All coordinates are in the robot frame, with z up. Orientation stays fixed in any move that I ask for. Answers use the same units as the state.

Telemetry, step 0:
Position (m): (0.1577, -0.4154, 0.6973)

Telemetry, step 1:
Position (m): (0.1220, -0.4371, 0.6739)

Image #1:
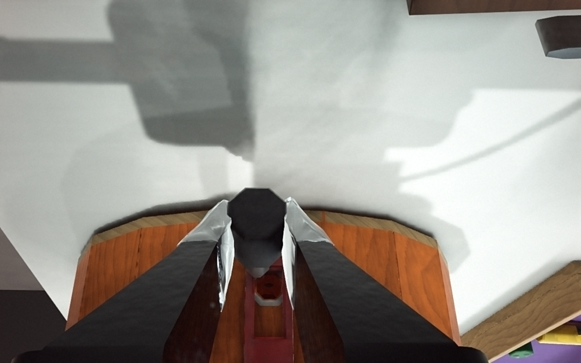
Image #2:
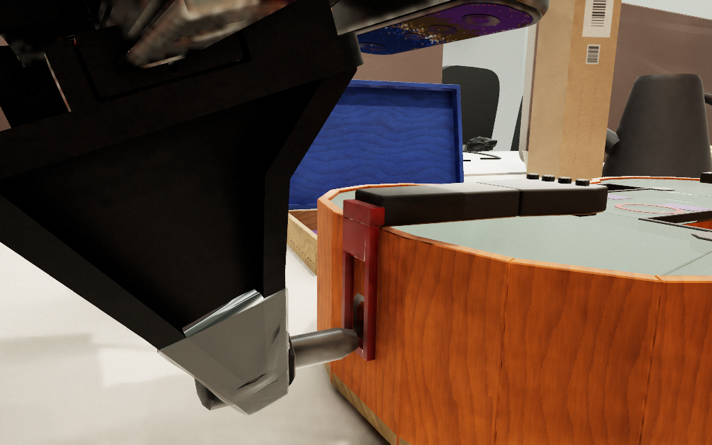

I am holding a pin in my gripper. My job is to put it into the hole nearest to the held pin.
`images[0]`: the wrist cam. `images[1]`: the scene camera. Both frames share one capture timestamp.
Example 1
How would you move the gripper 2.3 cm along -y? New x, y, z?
(0.1220, -0.4601, 0.6739)
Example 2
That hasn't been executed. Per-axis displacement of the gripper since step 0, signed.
(-0.0357, -0.0217, -0.0234)
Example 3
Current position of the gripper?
(0.1220, -0.4371, 0.6739)
